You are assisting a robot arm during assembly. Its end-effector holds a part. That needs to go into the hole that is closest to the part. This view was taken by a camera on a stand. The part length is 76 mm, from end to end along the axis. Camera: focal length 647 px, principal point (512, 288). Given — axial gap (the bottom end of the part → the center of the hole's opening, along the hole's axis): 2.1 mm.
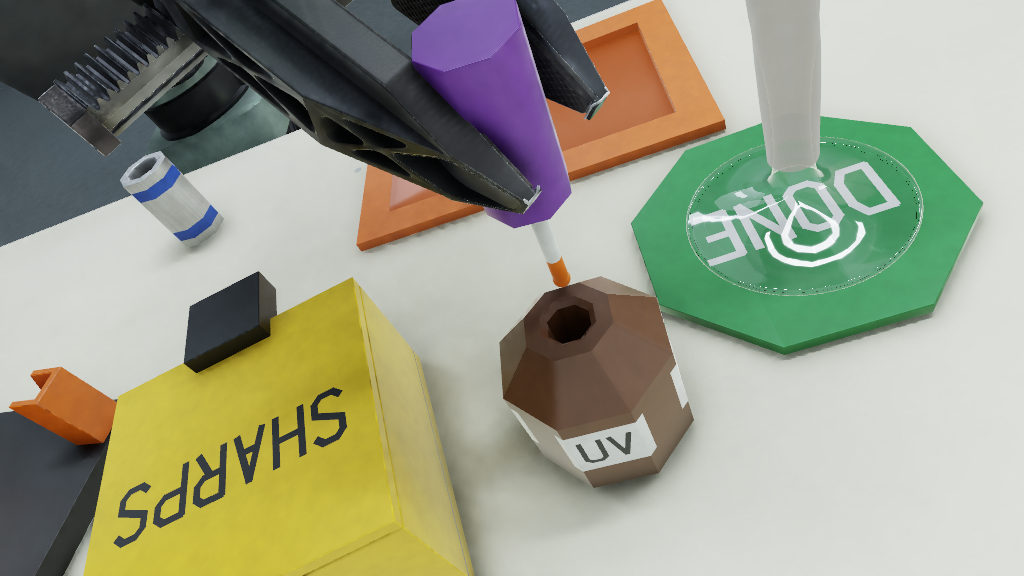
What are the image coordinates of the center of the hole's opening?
(566, 320)

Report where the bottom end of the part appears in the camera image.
(563, 283)

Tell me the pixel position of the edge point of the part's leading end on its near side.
(566, 289)

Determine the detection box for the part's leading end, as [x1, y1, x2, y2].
[555, 276, 571, 290]

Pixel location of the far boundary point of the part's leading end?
(560, 276)

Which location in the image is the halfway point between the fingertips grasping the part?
(554, 157)

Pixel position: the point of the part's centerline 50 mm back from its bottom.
(508, 144)

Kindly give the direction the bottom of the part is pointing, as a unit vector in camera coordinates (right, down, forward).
[0.27, 0.52, 0.81]

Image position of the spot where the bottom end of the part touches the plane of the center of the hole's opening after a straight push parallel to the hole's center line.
(565, 288)

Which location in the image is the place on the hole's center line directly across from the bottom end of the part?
(564, 315)

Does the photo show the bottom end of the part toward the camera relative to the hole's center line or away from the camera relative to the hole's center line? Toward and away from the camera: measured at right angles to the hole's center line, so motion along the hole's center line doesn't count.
away

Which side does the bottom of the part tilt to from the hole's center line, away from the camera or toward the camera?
away

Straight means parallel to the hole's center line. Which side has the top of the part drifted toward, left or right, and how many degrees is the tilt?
Right, 2°

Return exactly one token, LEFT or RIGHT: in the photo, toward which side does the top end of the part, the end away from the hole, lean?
RIGHT
